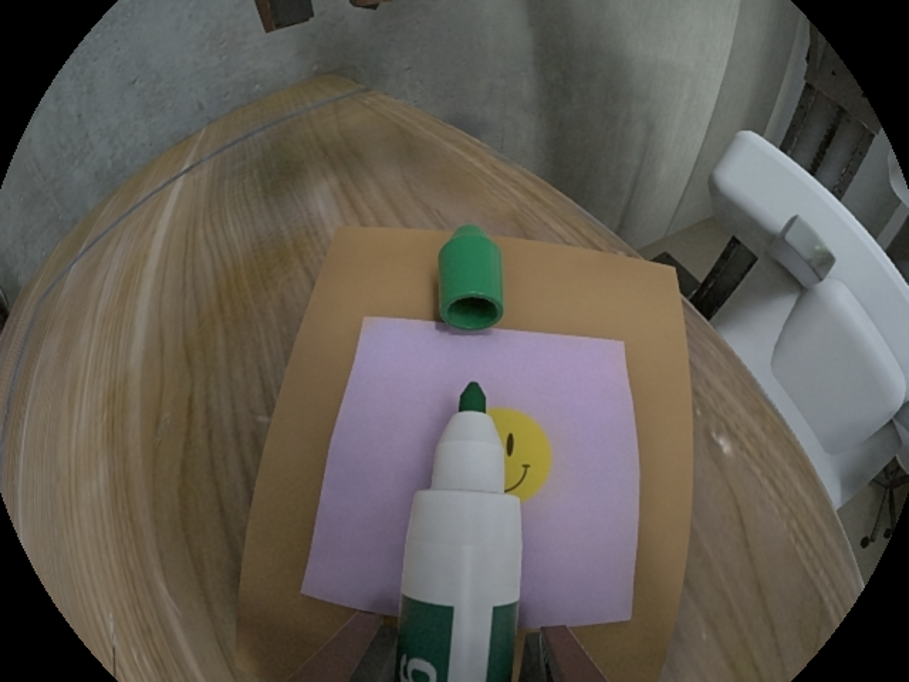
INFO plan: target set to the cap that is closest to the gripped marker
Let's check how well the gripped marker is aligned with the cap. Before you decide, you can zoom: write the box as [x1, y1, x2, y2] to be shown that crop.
[280, 140, 670, 530]
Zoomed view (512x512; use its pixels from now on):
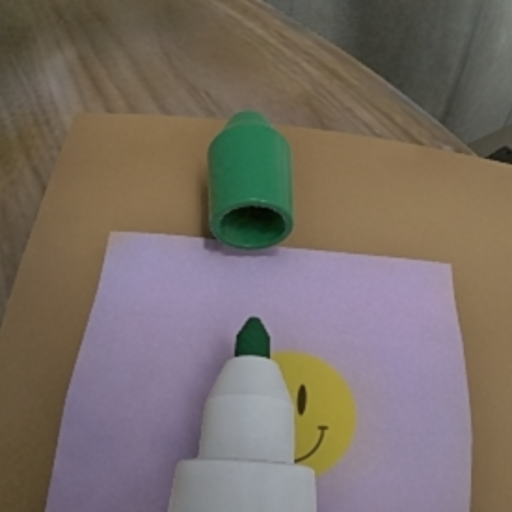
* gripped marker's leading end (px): (254, 318)
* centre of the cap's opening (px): (252, 227)
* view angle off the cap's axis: 54°
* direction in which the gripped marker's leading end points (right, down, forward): [0.07, -0.83, 0.56]
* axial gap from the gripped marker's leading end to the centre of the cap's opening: 0.022 m
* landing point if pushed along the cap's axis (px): (250, 196)
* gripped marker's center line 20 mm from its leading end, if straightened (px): (257, 461)
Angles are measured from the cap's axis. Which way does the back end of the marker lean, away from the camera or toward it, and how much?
Toward the camera, 3 degrees.
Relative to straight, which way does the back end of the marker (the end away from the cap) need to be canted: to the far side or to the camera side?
Far side
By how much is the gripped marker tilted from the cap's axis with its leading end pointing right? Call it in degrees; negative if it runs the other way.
4
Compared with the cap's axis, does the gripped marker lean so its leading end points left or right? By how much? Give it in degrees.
right, 4°
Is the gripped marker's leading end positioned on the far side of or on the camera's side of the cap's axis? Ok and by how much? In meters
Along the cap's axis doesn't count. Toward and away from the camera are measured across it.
camera's side, 0.009 m
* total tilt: 5°
